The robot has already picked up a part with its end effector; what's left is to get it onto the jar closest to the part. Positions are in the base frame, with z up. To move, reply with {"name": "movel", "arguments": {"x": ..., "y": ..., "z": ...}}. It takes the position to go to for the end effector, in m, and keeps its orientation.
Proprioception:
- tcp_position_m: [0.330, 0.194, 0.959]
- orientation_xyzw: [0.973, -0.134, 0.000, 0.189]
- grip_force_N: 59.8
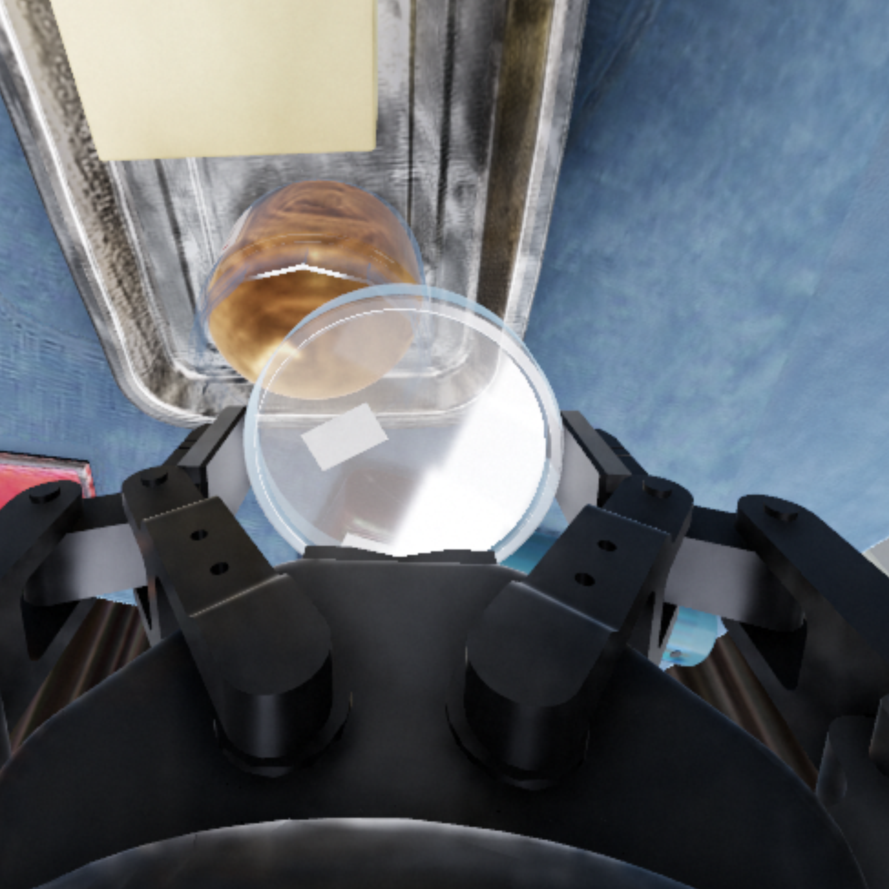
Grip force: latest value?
59.8 N
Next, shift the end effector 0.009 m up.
{"name": "movel", "arguments": {"x": 0.330, "y": 0.194, "z": 0.968}}
